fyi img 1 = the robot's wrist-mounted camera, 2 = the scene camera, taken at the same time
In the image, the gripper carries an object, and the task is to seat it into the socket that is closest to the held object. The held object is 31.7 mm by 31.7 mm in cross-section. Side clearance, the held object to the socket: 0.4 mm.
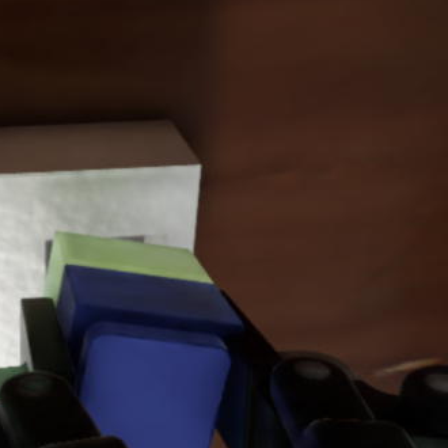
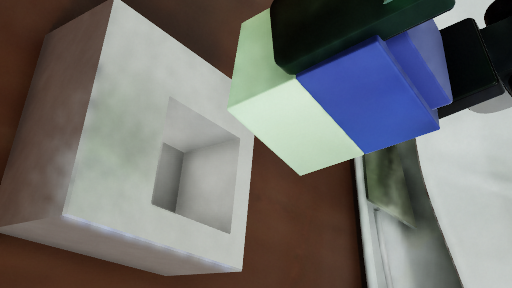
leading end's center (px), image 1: (109, 302)
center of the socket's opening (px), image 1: (104, 289)
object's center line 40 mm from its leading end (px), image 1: (144, 393)
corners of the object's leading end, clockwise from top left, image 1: (55, 229), (190, 248), (159, 369), (31, 353)
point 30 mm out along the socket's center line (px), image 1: (125, 356)
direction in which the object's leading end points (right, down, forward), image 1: [-0.05, -0.33, 0.94]
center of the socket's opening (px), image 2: (200, 167)
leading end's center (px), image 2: (270, 99)
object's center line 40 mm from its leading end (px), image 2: (409, 38)
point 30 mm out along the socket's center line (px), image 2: (283, 148)
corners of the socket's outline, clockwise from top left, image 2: (169, 95), (240, 138), (230, 234), (150, 204)
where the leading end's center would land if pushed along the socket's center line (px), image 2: (198, 121)
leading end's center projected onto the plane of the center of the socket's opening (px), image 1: (92, 246)
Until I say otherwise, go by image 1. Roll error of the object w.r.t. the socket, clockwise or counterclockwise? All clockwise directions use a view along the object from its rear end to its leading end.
clockwise
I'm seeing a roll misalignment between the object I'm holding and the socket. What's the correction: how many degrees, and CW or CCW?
11° CCW
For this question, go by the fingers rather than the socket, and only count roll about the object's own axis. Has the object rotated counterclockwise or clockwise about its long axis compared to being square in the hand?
clockwise
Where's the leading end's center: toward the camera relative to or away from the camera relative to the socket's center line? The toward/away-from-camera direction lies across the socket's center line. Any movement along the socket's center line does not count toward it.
toward
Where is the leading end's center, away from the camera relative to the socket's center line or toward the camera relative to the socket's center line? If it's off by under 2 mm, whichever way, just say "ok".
toward
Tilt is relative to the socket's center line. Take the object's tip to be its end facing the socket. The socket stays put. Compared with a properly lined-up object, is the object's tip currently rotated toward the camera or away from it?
The tip is rotated 7° away from the camera.
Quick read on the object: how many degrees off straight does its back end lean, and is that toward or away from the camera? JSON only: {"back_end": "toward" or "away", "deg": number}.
{"back_end": "toward", "deg": 7}
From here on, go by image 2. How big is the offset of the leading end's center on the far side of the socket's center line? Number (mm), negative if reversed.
+4.1
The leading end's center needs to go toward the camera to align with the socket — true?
yes
